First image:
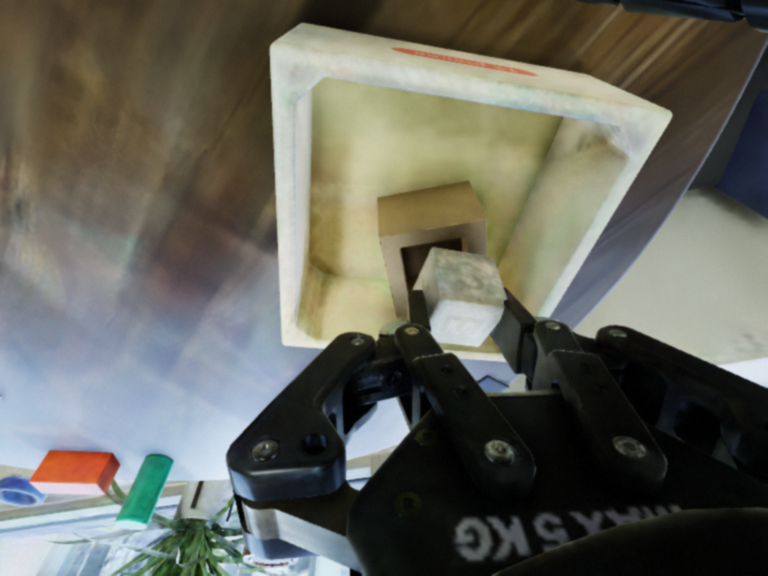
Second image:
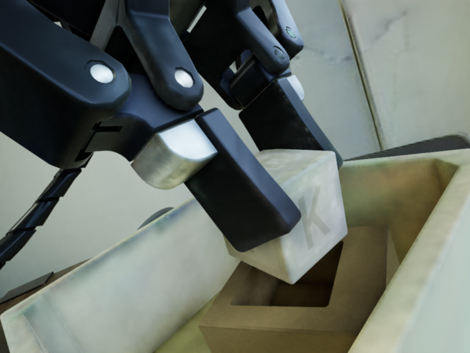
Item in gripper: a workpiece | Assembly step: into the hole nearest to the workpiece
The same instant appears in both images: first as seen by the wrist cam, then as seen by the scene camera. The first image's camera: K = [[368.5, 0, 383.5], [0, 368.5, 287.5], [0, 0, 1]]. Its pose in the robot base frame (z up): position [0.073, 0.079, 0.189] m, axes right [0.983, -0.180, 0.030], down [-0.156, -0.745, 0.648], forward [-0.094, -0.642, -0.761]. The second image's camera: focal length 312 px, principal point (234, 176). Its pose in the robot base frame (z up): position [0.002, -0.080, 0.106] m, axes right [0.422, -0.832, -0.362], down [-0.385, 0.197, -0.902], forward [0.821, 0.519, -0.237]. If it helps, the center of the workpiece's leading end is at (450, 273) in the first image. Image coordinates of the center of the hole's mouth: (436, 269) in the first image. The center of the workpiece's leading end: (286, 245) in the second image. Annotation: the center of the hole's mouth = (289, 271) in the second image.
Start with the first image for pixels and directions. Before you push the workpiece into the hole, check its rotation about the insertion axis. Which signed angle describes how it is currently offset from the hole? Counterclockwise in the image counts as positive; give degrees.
-24°
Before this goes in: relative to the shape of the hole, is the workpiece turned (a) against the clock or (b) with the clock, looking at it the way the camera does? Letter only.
b
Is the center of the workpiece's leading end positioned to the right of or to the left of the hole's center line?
right
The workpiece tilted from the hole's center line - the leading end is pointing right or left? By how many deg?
right, 2°
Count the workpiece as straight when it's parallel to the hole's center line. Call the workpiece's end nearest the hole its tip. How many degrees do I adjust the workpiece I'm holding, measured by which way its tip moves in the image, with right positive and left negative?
-2°
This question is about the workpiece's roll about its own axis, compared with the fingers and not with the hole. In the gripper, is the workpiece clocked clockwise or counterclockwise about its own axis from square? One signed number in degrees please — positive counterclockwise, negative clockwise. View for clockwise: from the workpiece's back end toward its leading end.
-14
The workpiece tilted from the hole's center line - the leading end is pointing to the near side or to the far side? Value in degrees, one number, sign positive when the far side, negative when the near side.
-8
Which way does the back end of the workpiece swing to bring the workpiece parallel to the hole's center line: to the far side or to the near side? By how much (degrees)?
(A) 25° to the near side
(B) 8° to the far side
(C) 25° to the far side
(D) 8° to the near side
D
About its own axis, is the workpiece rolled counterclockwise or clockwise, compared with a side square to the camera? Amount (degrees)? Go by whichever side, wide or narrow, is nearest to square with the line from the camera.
clockwise, 30°
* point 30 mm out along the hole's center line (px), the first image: (445, 311)
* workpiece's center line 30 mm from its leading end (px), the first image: (461, 325)
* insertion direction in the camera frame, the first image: [-0.03, -0.65, 0.76]
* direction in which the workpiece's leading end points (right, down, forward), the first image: [-0.03, -0.75, 0.66]
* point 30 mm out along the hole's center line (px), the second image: (258, 191)
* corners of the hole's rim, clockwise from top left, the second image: (263, 247), (344, 240), (327, 307), (229, 305)
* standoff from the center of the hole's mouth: 6.1 mm
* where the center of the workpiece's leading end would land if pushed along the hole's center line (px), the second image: (292, 260)
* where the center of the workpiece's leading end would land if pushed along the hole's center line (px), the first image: (448, 266)
